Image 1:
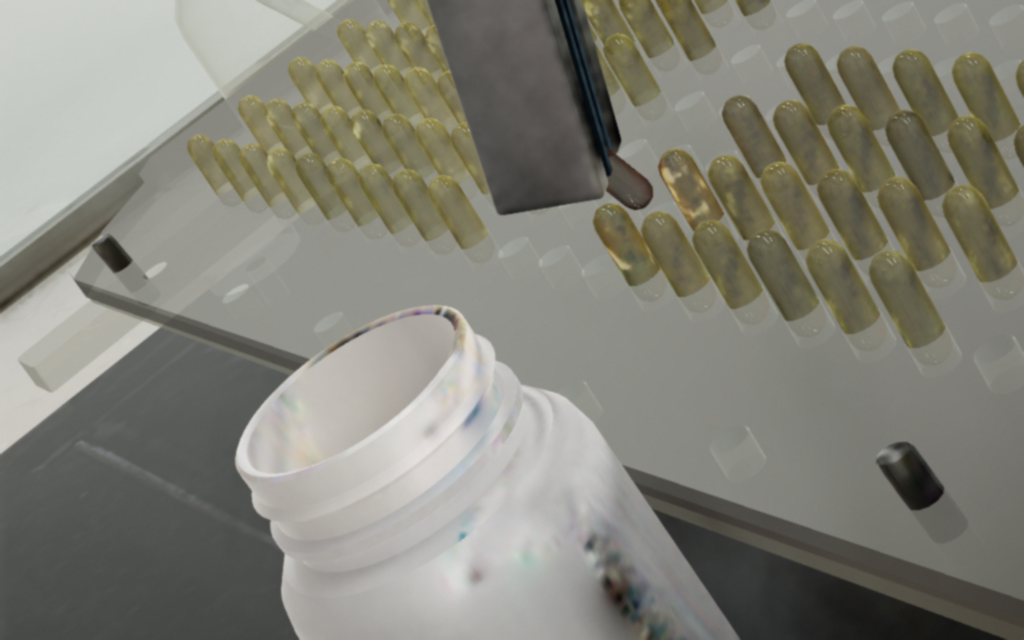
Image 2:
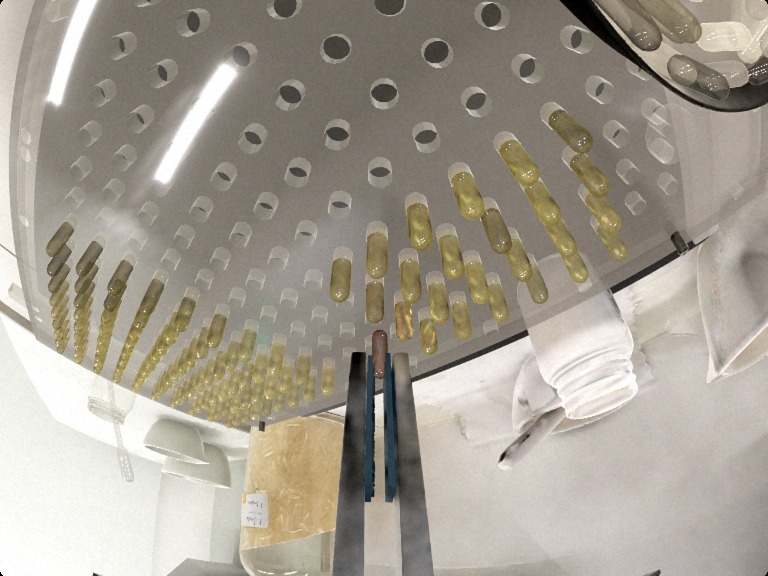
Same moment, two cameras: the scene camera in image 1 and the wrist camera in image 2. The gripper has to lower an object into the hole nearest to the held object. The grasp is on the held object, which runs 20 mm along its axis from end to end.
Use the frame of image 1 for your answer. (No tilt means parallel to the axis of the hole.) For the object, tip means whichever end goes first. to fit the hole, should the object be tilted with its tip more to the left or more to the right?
left
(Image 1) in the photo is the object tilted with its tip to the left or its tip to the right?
right
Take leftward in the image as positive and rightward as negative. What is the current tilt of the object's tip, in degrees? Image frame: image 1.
-20°
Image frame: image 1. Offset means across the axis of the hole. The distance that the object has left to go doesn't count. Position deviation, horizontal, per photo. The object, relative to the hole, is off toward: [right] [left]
Left
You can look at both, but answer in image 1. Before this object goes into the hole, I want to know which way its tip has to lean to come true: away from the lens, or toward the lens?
Away from the lens
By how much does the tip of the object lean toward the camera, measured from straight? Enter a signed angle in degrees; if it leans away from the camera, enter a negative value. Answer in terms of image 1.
8°
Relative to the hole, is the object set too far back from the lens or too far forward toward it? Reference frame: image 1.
Too far forward toward the lens, 2.4 mm.
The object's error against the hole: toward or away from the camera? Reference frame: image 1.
Toward
